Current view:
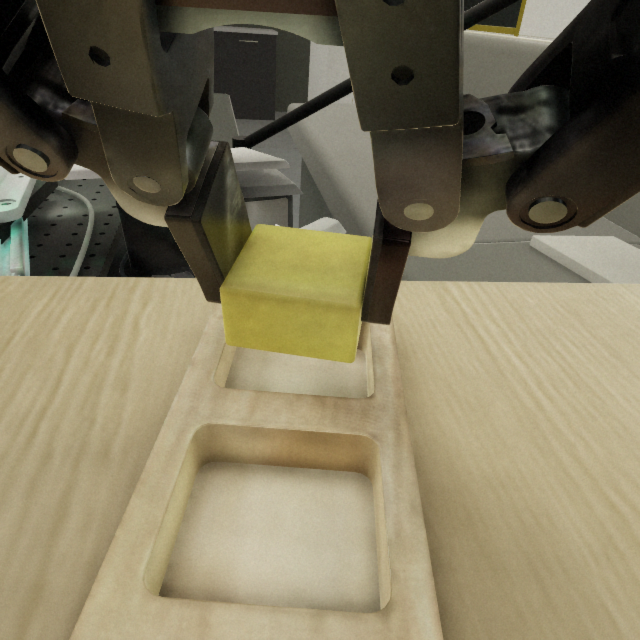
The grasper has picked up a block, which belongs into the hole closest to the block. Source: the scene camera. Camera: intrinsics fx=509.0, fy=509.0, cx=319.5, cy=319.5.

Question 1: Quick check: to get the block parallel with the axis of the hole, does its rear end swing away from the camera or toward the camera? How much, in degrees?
away, 8 degrees
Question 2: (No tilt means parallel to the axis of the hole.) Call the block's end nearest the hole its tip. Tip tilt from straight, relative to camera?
8° away from the camera.
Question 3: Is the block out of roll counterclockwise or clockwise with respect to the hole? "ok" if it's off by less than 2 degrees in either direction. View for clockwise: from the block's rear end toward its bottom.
clockwise
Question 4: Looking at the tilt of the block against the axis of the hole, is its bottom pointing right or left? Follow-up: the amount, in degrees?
right, 2 degrees
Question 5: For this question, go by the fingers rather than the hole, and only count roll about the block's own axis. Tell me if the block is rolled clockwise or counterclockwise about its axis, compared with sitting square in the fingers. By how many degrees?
clockwise, 1 degree
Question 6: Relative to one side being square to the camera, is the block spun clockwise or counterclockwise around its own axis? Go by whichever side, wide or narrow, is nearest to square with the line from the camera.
clockwise
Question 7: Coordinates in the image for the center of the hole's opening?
[298, 347]
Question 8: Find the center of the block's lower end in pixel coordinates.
[301, 316]
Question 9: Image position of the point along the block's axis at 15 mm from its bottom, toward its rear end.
[302, 267]
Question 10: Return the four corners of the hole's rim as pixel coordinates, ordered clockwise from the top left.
[238, 306], [369, 316], [375, 399], [207, 386]
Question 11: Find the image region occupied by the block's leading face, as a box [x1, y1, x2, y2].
[224, 276, 367, 366]
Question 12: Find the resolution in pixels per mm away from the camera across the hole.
2.1
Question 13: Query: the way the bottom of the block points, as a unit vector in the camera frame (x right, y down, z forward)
[-0.03, 0.77, 0.63]
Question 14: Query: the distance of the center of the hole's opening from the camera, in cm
13.8 cm
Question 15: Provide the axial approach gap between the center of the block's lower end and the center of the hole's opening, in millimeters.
10.0 mm
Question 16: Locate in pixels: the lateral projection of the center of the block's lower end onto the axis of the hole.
[300, 315]
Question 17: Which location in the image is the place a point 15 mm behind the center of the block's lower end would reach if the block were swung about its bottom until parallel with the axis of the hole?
[304, 263]
